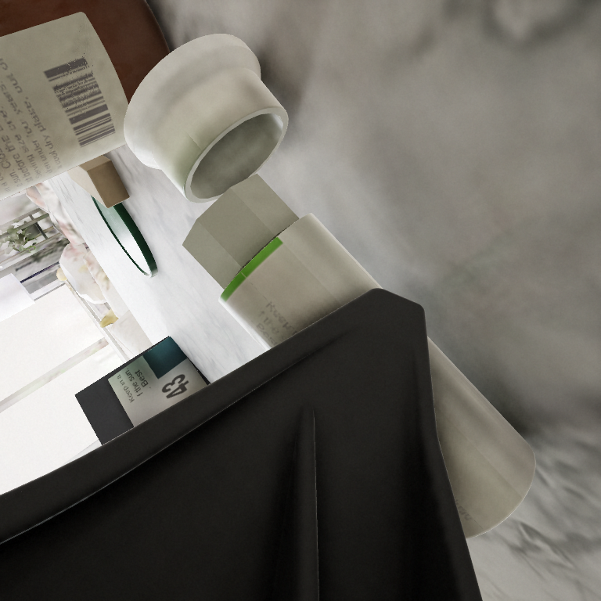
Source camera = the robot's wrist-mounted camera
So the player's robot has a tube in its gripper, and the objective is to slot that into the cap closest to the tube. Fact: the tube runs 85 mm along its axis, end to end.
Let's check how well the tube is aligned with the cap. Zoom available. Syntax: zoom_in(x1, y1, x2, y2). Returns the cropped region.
zoom_in(0, 20, 370, 390)
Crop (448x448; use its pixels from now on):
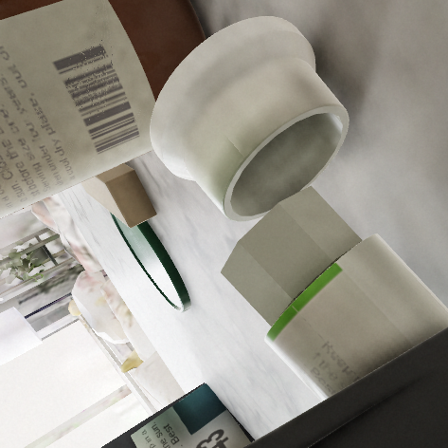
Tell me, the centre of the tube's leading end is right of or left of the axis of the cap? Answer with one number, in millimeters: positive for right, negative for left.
-10.2
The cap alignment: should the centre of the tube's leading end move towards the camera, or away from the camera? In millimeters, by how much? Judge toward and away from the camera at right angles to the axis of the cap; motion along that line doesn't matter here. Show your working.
Leading end at (269, 233), cap at (288, 167)
Gap along the axis ≈ 6.4 mm
Pushed straight in, it lands at (248, 207)
Its miss has a component of 4.6 px away from the camera
Scale that way ≈ 2.17 px/mm
Offset = 4.6 / 2.17 = 2.1 mm
So: towards, 2.1 mm
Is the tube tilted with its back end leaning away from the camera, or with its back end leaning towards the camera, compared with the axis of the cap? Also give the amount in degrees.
away, 5°
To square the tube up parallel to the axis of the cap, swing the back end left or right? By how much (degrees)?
left, 4°
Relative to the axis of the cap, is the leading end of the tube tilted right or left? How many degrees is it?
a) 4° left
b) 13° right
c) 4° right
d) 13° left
a
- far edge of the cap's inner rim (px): (301, 189)
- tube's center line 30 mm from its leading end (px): (380, 351)
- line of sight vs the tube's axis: 76°
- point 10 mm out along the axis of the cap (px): (322, 209)
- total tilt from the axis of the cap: 6°
